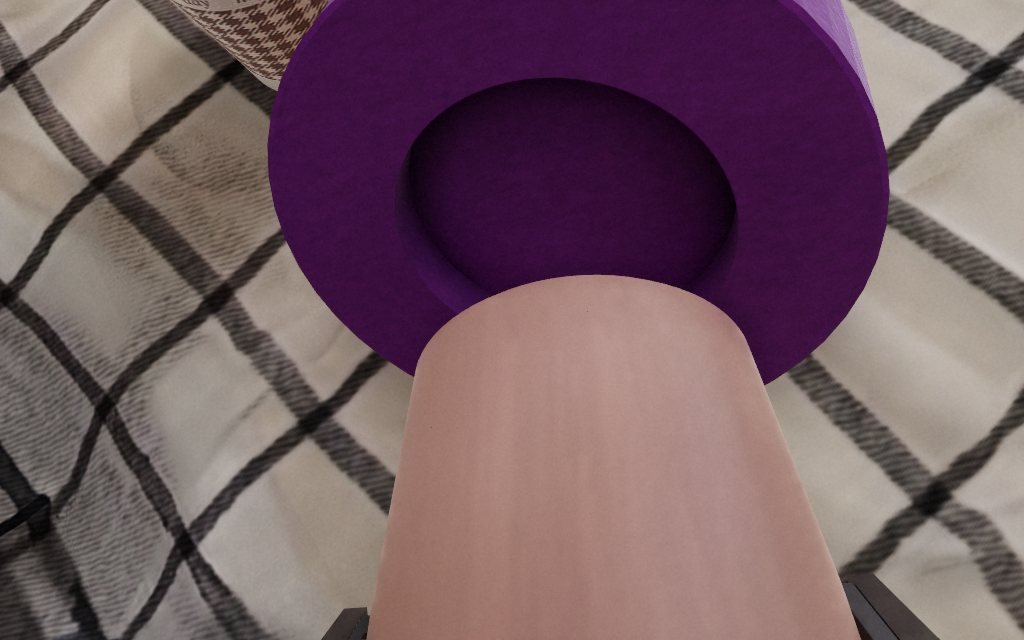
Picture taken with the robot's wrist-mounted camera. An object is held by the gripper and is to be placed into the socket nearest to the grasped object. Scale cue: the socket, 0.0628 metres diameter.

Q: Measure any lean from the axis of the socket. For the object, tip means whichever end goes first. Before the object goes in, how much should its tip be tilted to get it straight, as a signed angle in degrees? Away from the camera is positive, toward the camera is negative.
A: +6°

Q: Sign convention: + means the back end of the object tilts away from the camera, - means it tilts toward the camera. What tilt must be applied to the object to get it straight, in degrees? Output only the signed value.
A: -6

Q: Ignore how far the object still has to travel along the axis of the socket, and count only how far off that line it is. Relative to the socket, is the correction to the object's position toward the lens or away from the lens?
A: Toward the lens

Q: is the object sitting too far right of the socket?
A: yes

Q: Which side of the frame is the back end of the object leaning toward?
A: Right
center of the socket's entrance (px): [561, 234]
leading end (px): [581, 377]
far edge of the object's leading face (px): [562, 459]
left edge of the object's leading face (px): [417, 376]
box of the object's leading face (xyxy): [419, 268, 744, 458]
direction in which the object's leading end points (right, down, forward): [-0.03, -0.78, 0.63]
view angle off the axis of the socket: 39 degrees

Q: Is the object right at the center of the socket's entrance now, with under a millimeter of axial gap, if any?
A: no
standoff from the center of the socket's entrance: 20.6 mm
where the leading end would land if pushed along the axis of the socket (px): [592, 299]
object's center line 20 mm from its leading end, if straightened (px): [568, 469]
